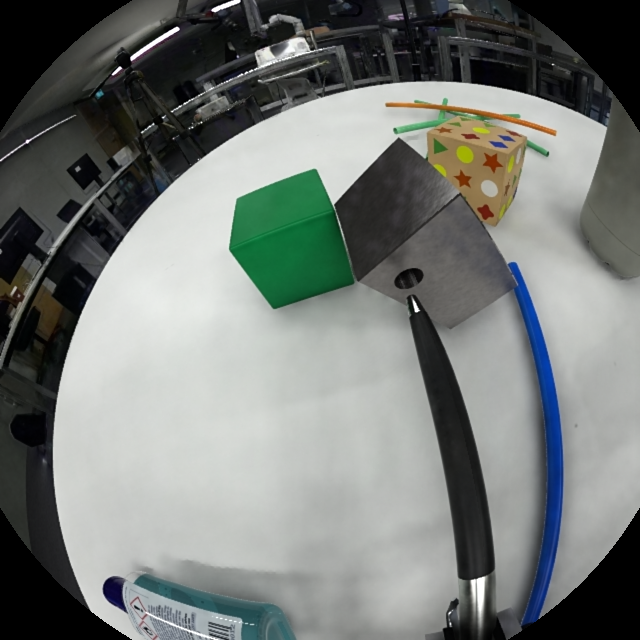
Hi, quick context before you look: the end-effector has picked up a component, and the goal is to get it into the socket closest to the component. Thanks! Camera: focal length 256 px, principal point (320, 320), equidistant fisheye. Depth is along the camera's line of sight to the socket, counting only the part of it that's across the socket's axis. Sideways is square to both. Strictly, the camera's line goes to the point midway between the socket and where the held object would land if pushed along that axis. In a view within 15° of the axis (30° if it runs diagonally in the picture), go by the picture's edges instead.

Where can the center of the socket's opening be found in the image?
(409, 279)
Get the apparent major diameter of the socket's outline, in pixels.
31 px
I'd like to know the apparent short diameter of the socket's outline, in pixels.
19 px
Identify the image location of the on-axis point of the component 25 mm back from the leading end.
(438, 375)
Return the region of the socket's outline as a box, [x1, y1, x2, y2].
[394, 268, 423, 289]
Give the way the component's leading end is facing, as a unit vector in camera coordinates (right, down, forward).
[-0.11, -0.82, 0.56]
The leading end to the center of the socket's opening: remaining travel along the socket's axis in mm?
7 mm
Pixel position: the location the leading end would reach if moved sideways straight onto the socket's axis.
(416, 296)
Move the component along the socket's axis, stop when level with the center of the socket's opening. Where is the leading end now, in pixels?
(403, 279)
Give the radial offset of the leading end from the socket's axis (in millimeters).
2 mm
